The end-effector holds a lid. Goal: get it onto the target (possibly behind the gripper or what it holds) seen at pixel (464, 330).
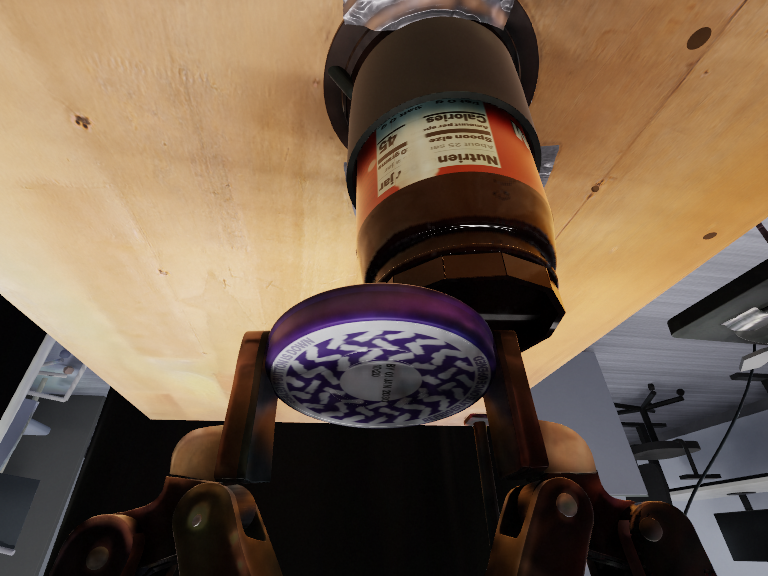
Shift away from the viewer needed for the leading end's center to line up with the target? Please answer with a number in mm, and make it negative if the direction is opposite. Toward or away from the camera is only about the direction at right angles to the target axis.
4.1
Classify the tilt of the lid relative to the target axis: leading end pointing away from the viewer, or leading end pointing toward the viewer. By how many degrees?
away, 8 deg
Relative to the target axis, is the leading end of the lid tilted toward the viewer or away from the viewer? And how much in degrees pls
away, 8 deg
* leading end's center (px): (380, 356)
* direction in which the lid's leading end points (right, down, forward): [-0.01, -0.75, 0.66]
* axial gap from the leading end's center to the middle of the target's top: 8.8 mm
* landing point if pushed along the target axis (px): (380, 330)
